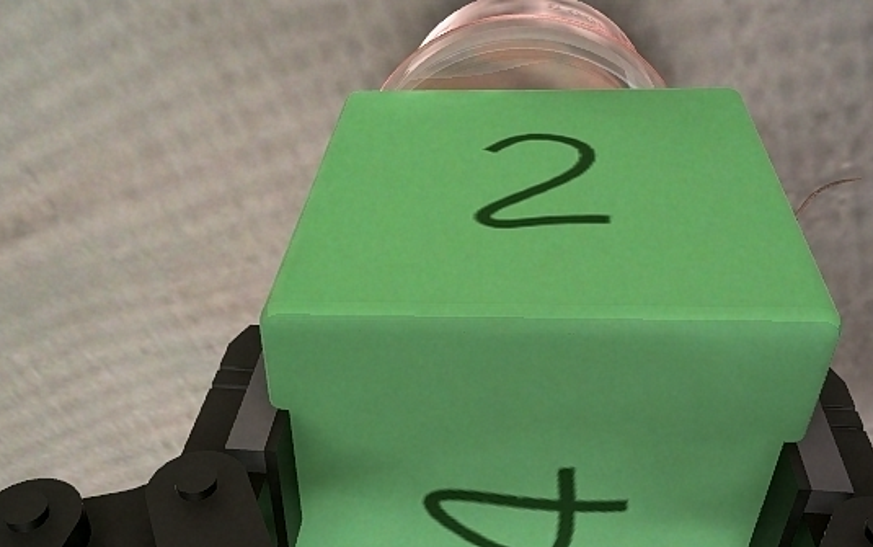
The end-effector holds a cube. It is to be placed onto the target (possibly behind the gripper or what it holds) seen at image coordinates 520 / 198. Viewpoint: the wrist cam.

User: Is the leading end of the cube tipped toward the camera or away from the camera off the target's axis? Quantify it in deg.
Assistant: Away, 1 degree

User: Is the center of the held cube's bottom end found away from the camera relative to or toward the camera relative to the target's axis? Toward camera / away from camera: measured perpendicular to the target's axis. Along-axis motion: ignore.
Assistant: Toward

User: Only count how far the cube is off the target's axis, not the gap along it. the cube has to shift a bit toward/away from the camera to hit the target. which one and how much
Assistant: away, 10.7 mm

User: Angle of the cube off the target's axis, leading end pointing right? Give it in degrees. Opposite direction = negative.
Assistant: -1

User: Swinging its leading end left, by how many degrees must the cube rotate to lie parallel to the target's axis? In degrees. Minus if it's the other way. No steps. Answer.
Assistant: -1
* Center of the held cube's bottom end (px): (525, 254)
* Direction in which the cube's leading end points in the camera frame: [0.08, -0.61, 0.79]
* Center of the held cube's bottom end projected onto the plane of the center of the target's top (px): (529, 158)
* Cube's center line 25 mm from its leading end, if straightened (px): (523, 331)
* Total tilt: 1 degree
